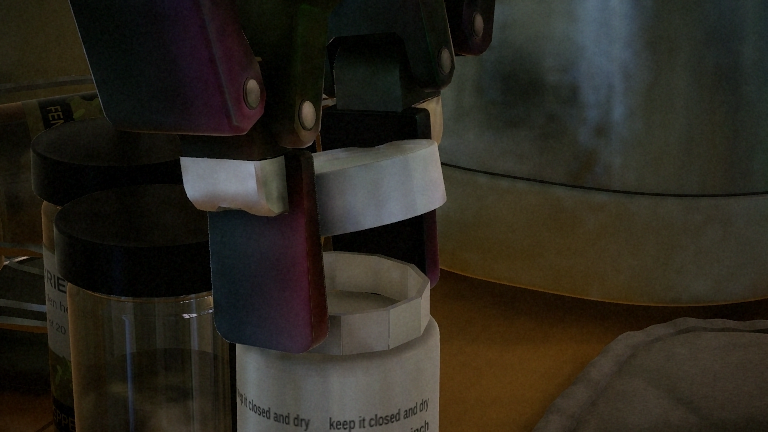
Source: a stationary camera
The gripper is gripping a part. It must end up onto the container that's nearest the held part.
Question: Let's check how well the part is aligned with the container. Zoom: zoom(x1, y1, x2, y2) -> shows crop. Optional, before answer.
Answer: zoom(130, 20, 490, 380)
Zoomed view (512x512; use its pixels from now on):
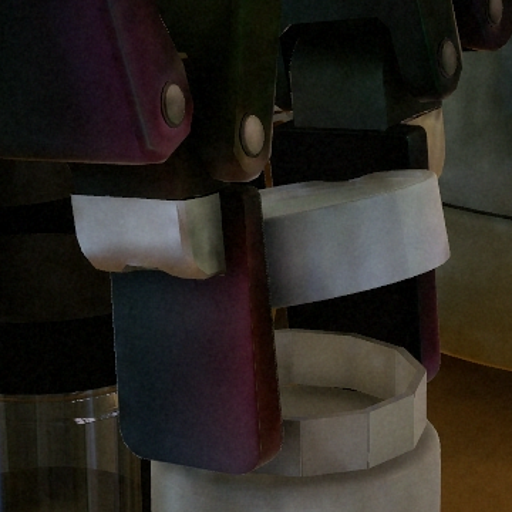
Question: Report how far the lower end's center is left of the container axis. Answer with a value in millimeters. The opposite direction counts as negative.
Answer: -0.7
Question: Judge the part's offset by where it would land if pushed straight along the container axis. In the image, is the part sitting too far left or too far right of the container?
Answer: Right
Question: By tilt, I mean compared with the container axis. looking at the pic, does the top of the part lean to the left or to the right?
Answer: left
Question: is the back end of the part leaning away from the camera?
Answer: yes
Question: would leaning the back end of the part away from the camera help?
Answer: no
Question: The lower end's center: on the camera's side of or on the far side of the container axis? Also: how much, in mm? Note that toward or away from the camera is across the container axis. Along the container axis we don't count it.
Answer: 0.5 mm to the camera's side
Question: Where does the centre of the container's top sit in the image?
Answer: (295, 372)
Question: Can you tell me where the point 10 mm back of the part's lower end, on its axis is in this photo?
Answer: (286, 212)
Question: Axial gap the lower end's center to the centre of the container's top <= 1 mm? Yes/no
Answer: no
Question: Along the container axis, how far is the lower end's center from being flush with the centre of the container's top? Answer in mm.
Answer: 13.1 mm
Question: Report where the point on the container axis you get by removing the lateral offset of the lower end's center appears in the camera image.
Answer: (295, 282)
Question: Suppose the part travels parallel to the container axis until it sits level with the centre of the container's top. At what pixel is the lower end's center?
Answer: (300, 374)
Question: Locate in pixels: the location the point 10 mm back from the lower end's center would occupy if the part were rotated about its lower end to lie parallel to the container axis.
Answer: (300, 214)
